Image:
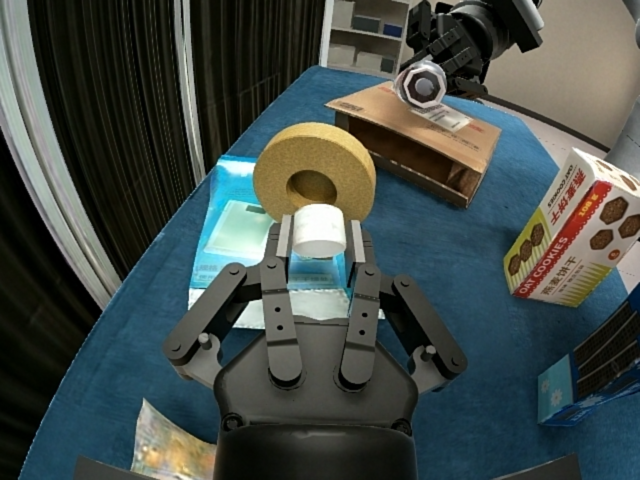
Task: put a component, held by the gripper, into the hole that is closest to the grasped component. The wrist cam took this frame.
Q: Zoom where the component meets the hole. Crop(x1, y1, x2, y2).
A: crop(250, 120, 410, 280)
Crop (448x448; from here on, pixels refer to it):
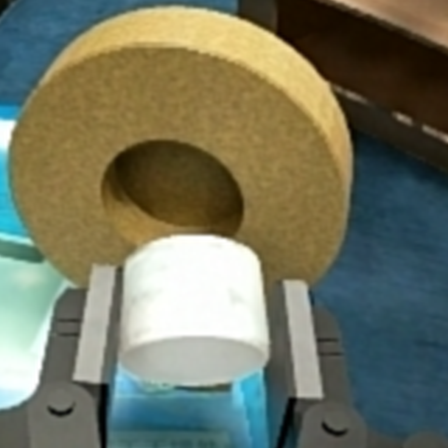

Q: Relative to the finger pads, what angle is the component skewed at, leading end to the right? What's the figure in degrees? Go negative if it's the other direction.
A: -4

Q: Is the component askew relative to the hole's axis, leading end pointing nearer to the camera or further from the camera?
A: Nearer

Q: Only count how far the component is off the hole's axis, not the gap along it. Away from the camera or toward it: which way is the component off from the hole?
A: toward

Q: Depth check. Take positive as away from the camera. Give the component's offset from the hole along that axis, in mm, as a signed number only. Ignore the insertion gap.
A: -8.3

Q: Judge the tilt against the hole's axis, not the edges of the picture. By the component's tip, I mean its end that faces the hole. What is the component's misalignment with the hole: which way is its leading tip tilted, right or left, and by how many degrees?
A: Left, 17 degrees

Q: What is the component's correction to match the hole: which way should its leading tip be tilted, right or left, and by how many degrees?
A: Right, 17 degrees

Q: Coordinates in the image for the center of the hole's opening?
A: (171, 201)

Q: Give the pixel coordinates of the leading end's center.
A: (191, 266)

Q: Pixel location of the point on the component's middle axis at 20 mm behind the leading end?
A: (193, 348)

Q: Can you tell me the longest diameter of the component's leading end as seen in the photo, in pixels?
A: 136 px

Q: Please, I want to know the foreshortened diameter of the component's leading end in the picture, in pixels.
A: 61 px

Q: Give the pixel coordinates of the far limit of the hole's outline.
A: (154, 253)

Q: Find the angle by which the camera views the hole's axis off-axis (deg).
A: 38°

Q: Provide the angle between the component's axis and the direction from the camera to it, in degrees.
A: 63°

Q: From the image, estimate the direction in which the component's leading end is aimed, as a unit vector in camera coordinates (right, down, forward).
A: [-0.02, -0.93, 0.38]

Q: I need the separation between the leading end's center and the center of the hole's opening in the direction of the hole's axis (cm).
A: 3.08 cm

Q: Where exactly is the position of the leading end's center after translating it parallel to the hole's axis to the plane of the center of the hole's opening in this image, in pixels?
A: (215, 189)

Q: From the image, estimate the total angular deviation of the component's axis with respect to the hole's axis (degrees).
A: 26°
